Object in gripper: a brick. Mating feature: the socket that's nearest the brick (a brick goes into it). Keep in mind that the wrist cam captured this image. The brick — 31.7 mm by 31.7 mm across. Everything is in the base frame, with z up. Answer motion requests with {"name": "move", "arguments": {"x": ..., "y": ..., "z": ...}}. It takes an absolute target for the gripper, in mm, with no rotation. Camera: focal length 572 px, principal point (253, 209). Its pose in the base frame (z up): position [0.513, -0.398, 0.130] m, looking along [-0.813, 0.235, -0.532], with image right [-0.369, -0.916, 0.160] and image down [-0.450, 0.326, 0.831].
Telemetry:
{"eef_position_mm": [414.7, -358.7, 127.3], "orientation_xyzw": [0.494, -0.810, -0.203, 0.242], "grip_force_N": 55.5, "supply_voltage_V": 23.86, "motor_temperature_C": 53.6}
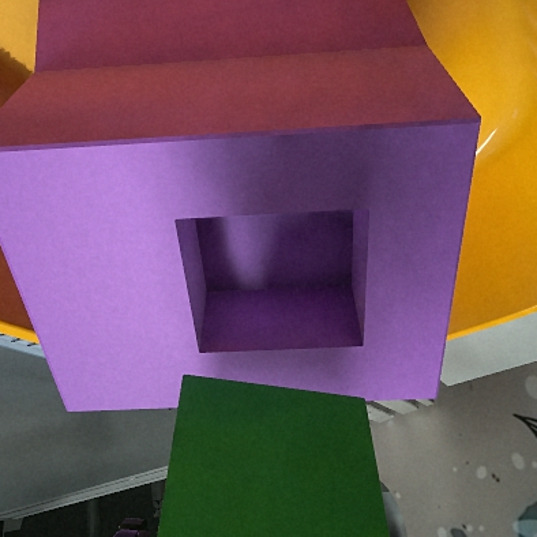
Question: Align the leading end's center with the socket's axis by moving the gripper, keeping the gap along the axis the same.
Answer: {"name": "move", "arguments": {"x": 431.7, "y": -370.2, "z": 119.2}}
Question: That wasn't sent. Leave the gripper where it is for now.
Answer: {"name": "move", "arguments": {"x": 414.7, "y": -358.7, "z": 127.3}}
